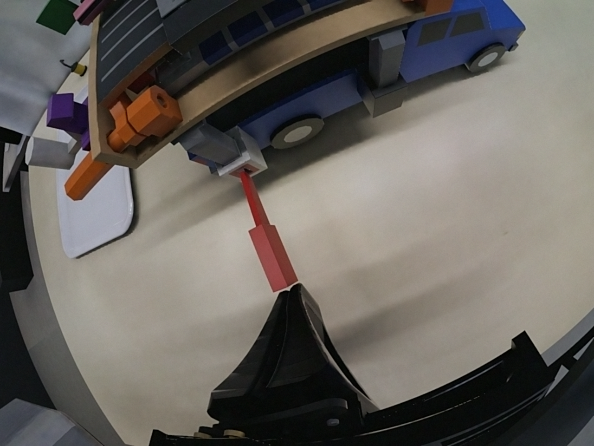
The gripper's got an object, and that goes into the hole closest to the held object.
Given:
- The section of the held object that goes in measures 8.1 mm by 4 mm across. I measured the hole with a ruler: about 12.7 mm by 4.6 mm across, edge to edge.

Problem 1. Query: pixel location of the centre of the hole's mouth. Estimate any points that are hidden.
[244, 171]

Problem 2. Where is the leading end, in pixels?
[243, 172]

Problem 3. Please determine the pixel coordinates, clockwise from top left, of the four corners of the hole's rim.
[236, 171], [243, 167], [252, 171], [245, 174]

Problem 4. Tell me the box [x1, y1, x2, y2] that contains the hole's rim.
[236, 167, 252, 174]

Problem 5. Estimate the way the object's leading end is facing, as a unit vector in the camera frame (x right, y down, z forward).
[-0.39, -0.91, 0.16]

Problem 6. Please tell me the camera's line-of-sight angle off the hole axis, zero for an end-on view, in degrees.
71

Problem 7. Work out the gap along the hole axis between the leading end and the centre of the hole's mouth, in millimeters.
2.4

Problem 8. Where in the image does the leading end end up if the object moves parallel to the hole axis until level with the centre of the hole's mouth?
[242, 168]

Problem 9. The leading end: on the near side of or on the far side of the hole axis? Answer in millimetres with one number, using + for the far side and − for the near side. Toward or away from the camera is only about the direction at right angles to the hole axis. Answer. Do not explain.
-6.4

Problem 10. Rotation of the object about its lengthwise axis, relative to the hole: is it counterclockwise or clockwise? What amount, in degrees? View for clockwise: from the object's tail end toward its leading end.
Unclear from this view: probably between 16° clockwise and 19° counterclockwise. I'd look again from closer, or from another side.

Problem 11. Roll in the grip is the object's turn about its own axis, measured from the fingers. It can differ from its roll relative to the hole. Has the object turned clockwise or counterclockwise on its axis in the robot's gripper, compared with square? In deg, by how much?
Can't tell exactly from this view: somewhere between 23° clockwise and 13° counterclockwise. I'd look again from closer, or from another side.

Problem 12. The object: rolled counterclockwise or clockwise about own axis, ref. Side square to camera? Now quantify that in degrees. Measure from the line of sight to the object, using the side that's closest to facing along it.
Unclear from this view: probably between 12° counterclockwise and 47° counterclockwise. A closer look or another angle would help.

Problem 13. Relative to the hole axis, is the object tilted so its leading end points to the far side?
yes
